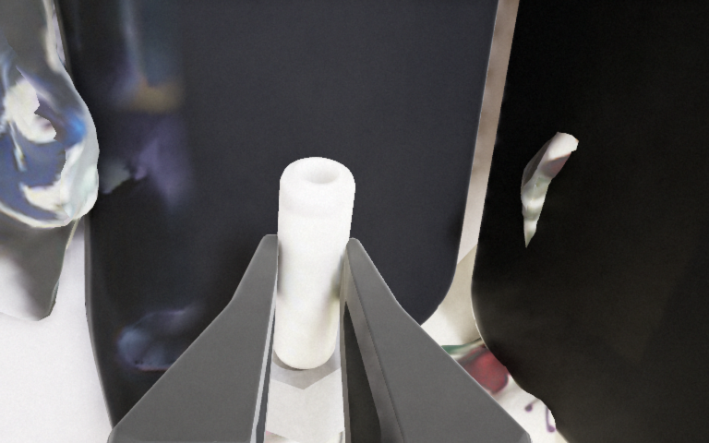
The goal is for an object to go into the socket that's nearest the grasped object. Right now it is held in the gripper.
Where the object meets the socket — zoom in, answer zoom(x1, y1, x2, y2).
zoom(170, 173, 440, 443)
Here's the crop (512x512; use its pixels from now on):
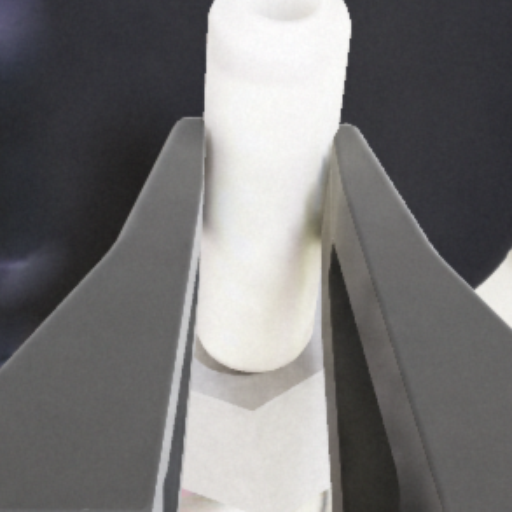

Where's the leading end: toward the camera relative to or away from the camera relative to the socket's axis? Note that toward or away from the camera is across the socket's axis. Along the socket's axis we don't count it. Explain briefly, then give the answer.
Leading end at (253, 335), socket at (249, 323)
Gap along the axis ≈ 2.5 mm
Pushed straight in, it lands at (255, 347)
Its miss has a component of 24.8 px toward the camera
Scale that way ≈ 5.37 px/mm
Offset = 24.8 / 5.37 = 4.6 mm
Answer: Toward

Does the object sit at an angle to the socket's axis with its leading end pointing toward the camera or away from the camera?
Away

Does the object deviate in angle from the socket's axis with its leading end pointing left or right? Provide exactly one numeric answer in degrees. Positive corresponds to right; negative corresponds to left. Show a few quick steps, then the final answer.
Leading end at (253, 335)
50 mm back along its center line: (277, 54)
If it were straight, that would be at (200, 52)
The difference has a component of 74.8 px right
At about 8.62 px/mm, that's 74.8 / 8.62 = 8.7 mm
Its tail end leans asin(8.7 / 50) = 10° that way, so its leading end points left
Answer: -10
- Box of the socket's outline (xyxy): [184, 275, 314, 375]
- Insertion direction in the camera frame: [0.08, 0.77, 0.63]
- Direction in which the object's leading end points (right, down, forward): [-0.10, 0.76, 0.64]
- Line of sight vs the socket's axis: 42 degrees
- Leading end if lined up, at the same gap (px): (247, 311)
